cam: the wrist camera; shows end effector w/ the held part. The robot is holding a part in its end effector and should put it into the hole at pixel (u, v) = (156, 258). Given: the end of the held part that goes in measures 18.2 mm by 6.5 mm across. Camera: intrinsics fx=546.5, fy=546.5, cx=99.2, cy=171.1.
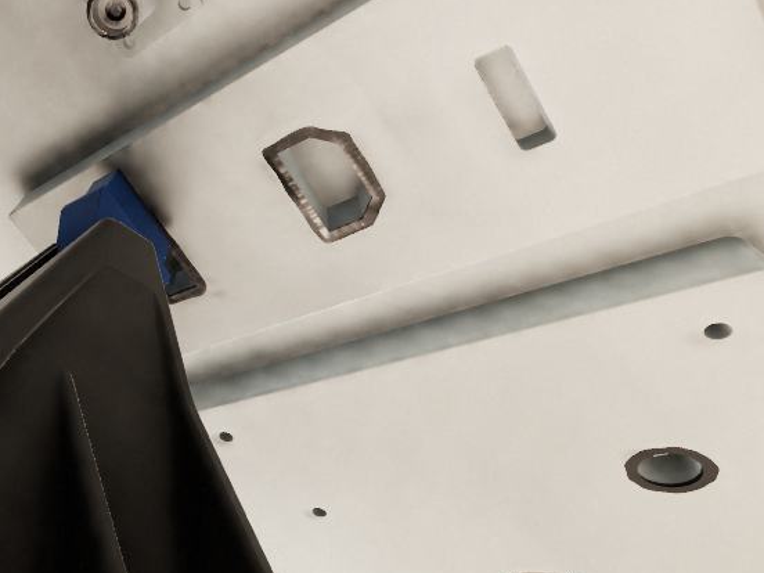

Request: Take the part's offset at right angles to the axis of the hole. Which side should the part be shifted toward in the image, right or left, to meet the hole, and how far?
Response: Right, 8 mm
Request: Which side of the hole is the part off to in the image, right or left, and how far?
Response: Left, 8 mm
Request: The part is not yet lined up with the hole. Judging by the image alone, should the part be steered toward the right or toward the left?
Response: Toward the right
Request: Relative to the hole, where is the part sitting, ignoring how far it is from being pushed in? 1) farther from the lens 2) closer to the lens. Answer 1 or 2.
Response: 2
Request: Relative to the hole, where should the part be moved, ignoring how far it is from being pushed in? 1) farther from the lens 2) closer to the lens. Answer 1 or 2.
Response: 1
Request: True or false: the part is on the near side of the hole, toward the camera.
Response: True
